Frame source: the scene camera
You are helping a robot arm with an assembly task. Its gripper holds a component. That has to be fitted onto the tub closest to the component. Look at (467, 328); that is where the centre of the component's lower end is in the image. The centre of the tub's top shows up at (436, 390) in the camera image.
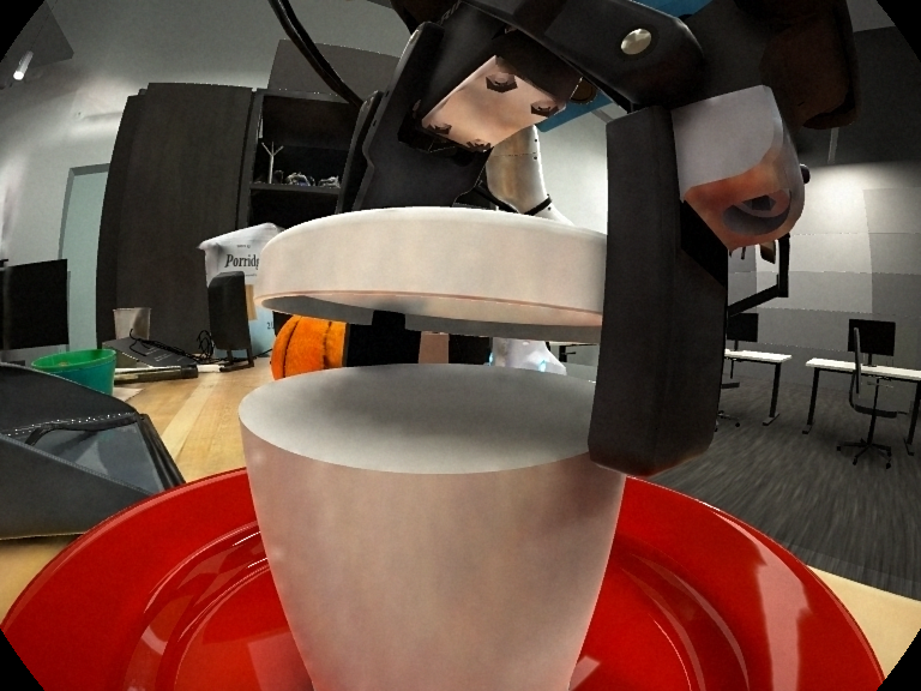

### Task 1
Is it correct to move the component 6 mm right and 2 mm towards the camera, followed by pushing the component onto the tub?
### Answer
Not yet. That move goes the wrong way. Tilt the component's tail end 4.1 deg left and 6.7 deg towards the camera, pivoting on its leading end. Shift the component 6 mm left and 2 mm towards the camera. Then slide it straight on.
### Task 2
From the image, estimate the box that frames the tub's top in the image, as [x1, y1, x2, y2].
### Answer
[238, 362, 634, 473]
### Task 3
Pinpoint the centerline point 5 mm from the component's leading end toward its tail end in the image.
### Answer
(470, 302)
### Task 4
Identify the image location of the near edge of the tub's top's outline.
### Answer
(420, 475)
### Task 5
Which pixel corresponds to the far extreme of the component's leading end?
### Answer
(461, 336)
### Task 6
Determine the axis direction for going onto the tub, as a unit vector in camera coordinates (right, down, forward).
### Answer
[-0.02, 0.99, 0.10]
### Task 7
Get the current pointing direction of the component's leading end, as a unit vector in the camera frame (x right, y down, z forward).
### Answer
[-0.09, 1.00, -0.02]
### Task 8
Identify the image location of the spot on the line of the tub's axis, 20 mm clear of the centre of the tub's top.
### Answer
(437, 285)
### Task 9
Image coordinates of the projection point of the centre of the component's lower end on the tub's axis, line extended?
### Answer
(436, 328)
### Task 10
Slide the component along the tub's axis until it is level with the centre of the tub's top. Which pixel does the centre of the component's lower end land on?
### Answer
(466, 388)
